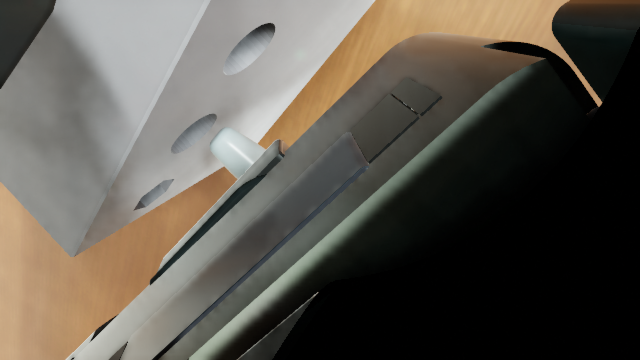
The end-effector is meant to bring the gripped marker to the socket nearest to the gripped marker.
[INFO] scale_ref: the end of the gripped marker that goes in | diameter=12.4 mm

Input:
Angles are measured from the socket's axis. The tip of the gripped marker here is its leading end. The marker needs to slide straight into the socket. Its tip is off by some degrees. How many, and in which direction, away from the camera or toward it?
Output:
18.4 degrees, toward the camera.

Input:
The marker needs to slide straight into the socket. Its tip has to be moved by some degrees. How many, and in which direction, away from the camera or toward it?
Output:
18.4 degrees, away from the camera.

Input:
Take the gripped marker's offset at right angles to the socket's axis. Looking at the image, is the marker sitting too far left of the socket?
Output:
No

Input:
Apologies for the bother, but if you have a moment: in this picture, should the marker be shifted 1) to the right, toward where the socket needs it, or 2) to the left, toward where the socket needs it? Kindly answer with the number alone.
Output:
2

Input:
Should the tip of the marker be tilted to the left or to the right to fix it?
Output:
The tip should be tilted to the right.

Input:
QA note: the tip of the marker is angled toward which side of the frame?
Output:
Left
